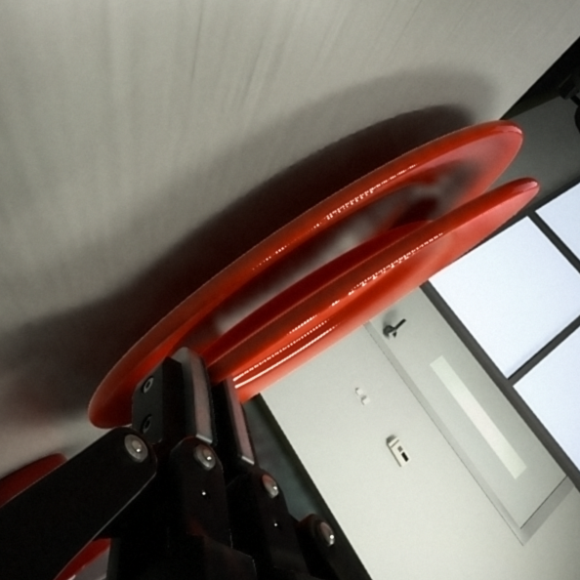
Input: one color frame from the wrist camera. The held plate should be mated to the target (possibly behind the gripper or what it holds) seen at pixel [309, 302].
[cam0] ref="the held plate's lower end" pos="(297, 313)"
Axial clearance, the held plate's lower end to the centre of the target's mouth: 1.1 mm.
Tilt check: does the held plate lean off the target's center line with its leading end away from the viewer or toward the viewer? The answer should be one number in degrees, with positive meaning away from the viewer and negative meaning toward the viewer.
0
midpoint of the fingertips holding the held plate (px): (187, 379)
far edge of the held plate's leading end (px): (307, 325)
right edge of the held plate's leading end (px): (421, 230)
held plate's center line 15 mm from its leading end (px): (311, 335)
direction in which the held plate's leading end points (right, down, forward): [-0.53, -0.81, 0.26]
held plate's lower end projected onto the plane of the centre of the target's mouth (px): (296, 312)
